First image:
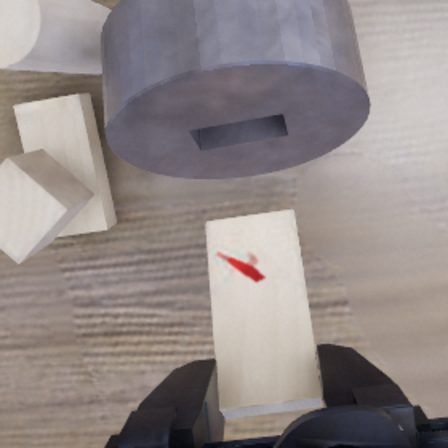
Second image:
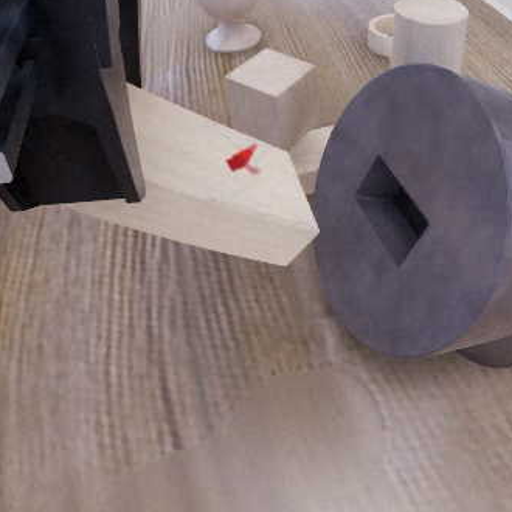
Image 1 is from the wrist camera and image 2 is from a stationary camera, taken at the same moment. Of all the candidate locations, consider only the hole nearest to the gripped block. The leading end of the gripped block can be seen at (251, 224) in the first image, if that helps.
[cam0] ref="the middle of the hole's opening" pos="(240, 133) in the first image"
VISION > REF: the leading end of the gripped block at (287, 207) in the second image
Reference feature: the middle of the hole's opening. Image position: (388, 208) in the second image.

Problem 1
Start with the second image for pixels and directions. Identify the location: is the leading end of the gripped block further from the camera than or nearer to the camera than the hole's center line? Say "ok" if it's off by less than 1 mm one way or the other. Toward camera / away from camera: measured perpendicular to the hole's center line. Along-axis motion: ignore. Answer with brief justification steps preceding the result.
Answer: The second image: leading end at (287, 207), hole at (388, 208)
The first image: leading end at (251, 224), hole at (240, 133)
Let g be the gap along the axis, d the offset away from the second image's camera, and s the offset downward in the second image
s ≈ 2.0 mm
In the second image it looks 26.7 mm out along the axis: 0.77 g + 0.63 d - 0.01 s = 26.7
In the first image it looks -0.2 mm across the axis (right is positive): -0.69 d + 0.73 s = -0.2
Solving: g = 32.7 mm, d = 2.4 mm
So: further
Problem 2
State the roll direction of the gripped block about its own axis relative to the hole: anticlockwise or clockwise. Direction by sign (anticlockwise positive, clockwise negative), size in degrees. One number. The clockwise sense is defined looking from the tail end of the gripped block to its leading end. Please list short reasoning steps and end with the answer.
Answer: Across its leading end, its midline runs from (272, 224) to (304, 188)
Matched to the hole, that would run from (273, 226) to (303, 187)
So it's rolled about 5° clockwise
So: -5
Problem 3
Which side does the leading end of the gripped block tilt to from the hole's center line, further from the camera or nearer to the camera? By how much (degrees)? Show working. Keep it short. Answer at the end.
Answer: If it were straight, the gripped block would be seen about 62° from end-on
It's seen about 54° from end-on
Its tail end leans 62 - 54 = 8° nearer to the camera, so its leading end points further from the camera
So: 8° further
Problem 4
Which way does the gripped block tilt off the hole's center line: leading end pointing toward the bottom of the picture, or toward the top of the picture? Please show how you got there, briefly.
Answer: Leading end at (287, 207)
30 mm back along its center line: (188, 176)
If it were straight, that would be at (179, 193)
The difference has a component of 18.7 px toward the top of the picture
At about 4.22 px/mm, that's 18.7 / 4.22 = 4.4 mm
Its tail end leans asin(4.4 / 30) = 8° that way, so its leading end points toward the bottom of the picture
So: down
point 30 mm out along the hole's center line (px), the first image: (250, 214)
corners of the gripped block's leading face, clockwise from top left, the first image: (204, 220), (293, 207), (294, 229), (211, 240)
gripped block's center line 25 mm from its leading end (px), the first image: (259, 294)
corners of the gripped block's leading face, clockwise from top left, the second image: (289, 151), (321, 232), (286, 267), (260, 186)
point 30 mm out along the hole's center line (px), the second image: (300, 200)
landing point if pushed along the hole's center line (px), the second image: (382, 215)
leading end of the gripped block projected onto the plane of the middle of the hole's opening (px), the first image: (239, 136)
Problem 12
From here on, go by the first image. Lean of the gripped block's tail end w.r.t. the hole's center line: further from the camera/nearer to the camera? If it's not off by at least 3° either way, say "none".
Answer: nearer
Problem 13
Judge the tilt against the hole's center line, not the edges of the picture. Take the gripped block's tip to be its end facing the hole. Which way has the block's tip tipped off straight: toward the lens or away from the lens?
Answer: Away from the lens, by 12°.
